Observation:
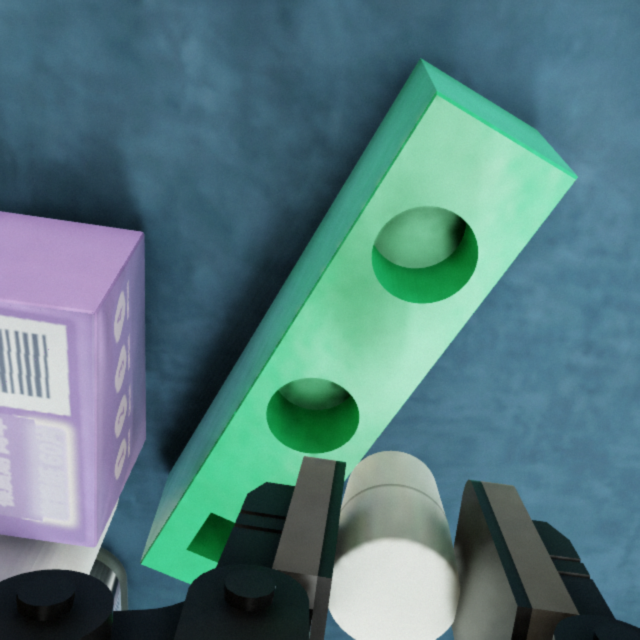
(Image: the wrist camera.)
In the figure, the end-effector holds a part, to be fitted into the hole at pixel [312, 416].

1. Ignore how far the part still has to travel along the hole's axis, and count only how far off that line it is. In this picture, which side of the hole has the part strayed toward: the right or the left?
It has strayed toward the right.
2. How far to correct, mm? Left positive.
16.5 mm
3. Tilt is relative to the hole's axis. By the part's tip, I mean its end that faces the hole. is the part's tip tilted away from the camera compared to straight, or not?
yes
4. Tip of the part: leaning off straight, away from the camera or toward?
Away
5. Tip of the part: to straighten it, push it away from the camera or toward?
Toward
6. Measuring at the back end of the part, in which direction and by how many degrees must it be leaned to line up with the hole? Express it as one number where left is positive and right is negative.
-3°
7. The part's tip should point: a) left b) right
a
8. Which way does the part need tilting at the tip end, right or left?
Left
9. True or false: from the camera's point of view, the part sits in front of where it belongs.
True
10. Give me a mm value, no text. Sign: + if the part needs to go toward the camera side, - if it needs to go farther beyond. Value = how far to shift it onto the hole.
-8.6
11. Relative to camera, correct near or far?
Far
